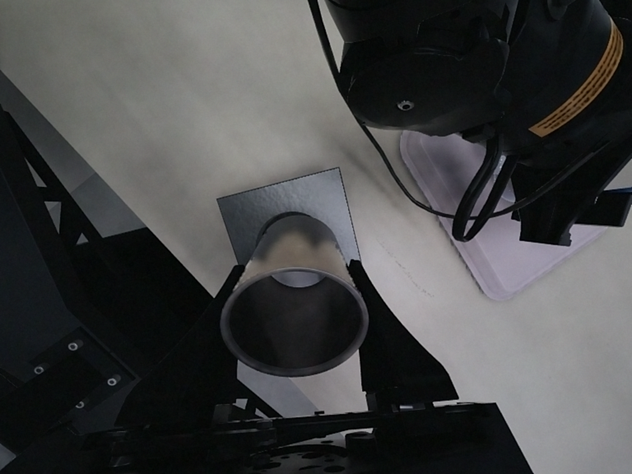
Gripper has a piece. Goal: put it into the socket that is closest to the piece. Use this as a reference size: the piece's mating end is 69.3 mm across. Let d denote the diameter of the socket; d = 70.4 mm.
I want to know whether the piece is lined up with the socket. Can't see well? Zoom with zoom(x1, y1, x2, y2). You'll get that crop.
zoom(180, 140, 400, 360)
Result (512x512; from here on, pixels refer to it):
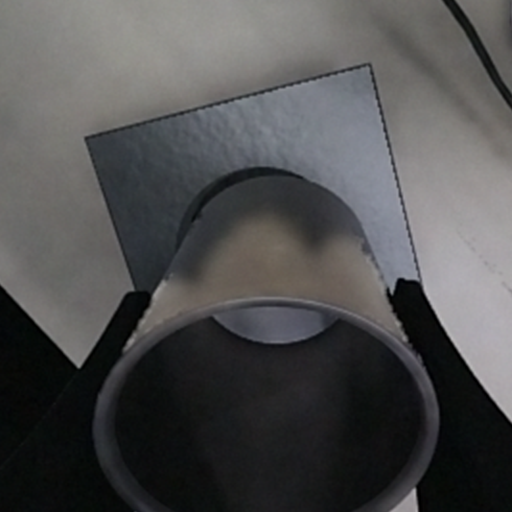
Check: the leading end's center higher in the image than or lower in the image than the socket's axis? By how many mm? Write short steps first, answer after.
Leading end at (278, 264), socket at (263, 253)
Gap along the axis ≈ 14.3 mm
Pushed straight in, it lands at (279, 257)
Its miss has a component of 3.7 px down in the image
Scale that way ≈ 2.4 px/mm
Offset = 3.7 / 2.4 = 1.5 mm
Final answer: Lower, 1.5 mm
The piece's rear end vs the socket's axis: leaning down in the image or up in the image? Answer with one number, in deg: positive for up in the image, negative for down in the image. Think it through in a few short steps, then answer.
Leading end at (278, 264)
50 mm back along its center line: (274, 350)
If it were straight, that would be at (273, 306)
The difference has a component of 46.0 px down in the image
At about 3.63 px/mm, that's 46.0 / 3.63 = 12.7 mm
Its rear end leans asin(12.7 / 50) = 15° that way, so its leading end points up in the image
Final answer: -15
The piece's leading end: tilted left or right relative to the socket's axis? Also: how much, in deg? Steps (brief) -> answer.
Leading end at (278, 264)
50 mm back along its center line: (274, 350)
If it were straight, that would be at (273, 306)
The difference has a component of 0.7 px right
At about 3.8 px/mm, that's 0.7 / 3.8 = 0.2 mm
Its rear end leans asin(0.2 / 50) = 0° that way
Final answer: 0°
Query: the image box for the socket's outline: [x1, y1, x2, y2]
[175, 166, 348, 336]
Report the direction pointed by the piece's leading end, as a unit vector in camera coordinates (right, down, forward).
[-0.06, -0.38, 0.92]
